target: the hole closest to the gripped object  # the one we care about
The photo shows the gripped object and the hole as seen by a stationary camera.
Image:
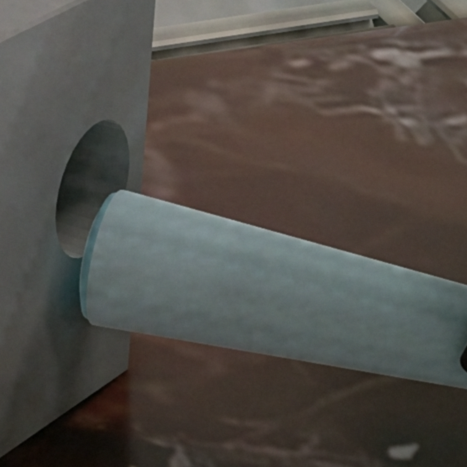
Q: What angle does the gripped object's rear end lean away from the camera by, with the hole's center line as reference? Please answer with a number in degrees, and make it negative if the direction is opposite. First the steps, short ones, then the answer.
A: If it were straight, the gripped object would be seen about 63° from end-on
It's seen about 77° from end-on
Its rear end leans 77 - 63 = 14° further from the camera, so its leading end points nearer to the camera
Answer: 14

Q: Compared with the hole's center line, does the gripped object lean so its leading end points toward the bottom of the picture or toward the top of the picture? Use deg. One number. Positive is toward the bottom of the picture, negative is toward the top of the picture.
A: 4

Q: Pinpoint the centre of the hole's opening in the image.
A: (93, 188)

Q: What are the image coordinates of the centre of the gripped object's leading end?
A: (93, 254)

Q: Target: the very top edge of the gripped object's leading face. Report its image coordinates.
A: (107, 191)

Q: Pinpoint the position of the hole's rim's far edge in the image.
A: (123, 198)

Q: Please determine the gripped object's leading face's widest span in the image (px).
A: 127

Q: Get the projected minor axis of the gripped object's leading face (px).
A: 29

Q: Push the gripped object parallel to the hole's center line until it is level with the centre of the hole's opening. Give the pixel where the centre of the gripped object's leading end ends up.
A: (74, 248)

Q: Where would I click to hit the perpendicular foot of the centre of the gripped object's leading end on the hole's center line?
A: (111, 194)

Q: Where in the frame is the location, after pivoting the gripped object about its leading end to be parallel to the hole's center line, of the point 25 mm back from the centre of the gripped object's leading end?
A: (202, 286)
